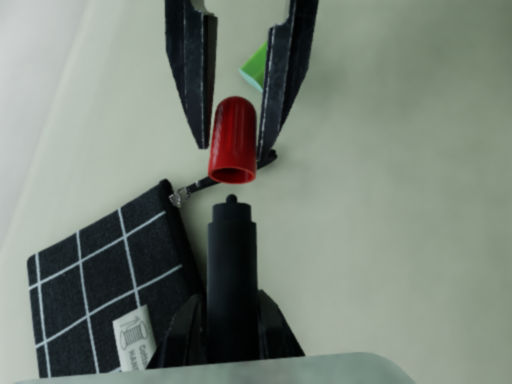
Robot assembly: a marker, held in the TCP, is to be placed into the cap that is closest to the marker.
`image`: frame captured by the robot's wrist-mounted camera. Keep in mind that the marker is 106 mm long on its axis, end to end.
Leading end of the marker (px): (231, 194)
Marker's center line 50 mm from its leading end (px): (233, 329)
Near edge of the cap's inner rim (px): (232, 167)
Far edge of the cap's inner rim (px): (231, 183)
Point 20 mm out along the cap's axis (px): (228, 224)
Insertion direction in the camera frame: [0.04, -0.94, 0.33]
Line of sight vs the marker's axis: 74.9 degrees
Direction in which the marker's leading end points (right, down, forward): [-0.03, -0.96, 0.27]
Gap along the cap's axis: 7.7 mm
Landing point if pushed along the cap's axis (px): (232, 176)
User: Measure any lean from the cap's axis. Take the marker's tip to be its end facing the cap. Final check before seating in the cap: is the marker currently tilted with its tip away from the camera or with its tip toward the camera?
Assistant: It is tilted with its tip 3.2° toward the camera.
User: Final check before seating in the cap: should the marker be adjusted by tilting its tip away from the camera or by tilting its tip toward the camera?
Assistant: It should be adjusted by tilting its tip 3.2° away from the camera.
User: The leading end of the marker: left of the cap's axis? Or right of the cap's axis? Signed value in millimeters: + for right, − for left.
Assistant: 0.3
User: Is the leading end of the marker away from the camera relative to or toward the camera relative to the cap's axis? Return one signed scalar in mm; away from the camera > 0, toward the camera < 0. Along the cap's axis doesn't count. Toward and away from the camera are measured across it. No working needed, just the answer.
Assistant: 0.1
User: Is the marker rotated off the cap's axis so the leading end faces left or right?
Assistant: Left
